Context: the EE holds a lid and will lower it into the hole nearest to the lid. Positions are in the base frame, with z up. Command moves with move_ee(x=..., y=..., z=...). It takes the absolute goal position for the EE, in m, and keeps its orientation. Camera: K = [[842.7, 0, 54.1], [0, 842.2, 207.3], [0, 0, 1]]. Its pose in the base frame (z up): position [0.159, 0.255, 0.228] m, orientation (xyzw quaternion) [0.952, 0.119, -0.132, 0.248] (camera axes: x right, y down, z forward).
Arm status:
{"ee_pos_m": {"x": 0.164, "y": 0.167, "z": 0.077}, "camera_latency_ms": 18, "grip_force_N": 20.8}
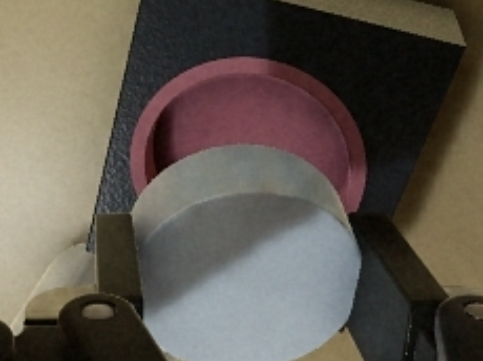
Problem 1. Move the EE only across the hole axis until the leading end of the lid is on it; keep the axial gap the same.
move_ee(x=0.162, y=0.163, z=0.077)
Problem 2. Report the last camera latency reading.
18 ms
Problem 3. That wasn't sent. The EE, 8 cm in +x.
move_ee(x=0.244, y=0.167, z=0.077)
